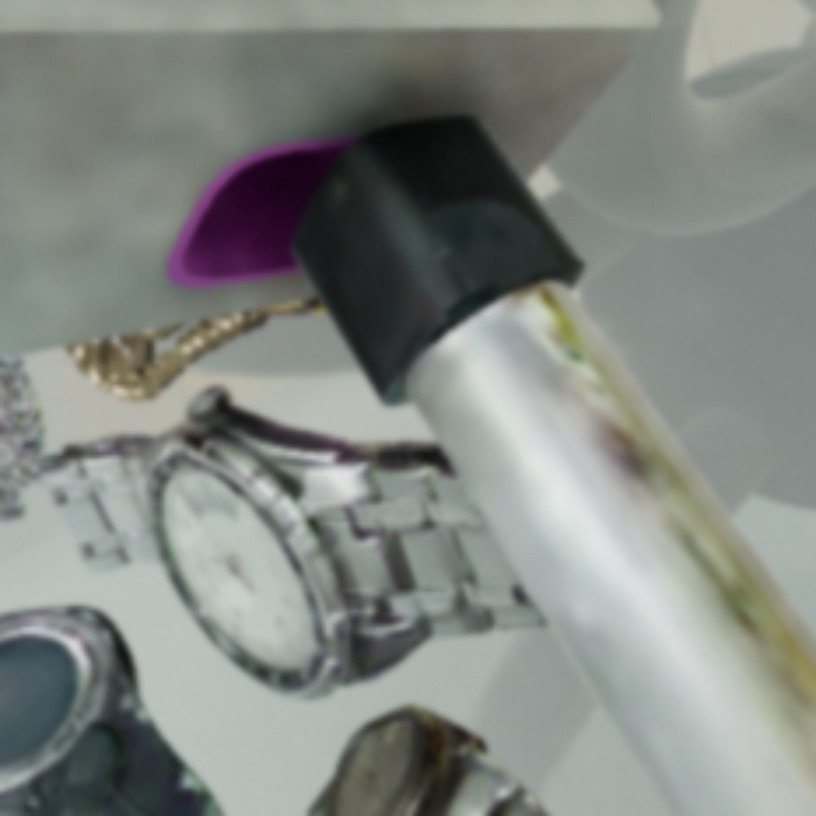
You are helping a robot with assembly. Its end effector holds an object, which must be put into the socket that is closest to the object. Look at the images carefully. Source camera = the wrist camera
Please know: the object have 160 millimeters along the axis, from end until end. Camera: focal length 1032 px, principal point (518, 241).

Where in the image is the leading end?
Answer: (381, 179)
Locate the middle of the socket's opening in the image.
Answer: (297, 214)
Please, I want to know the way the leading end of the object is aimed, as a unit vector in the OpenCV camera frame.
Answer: [-0.54, -0.76, 0.36]
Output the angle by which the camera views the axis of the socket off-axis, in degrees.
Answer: 63 degrees
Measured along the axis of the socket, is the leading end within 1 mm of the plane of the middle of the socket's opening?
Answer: Yes
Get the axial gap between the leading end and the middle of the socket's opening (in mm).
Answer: 0.5 mm
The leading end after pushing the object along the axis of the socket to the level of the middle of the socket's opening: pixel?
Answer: (378, 174)
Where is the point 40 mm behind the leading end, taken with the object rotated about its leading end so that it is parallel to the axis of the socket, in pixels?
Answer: (645, 739)
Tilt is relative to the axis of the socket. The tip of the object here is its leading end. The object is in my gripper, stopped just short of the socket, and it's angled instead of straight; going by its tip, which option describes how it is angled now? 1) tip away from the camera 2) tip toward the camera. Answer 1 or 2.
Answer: 1
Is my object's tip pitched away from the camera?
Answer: Yes.
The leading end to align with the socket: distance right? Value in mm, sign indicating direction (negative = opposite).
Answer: -6.4
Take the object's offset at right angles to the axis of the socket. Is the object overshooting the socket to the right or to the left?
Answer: right
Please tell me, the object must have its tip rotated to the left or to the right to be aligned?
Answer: To the right.
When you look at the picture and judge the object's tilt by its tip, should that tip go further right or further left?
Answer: The tip should go further right.
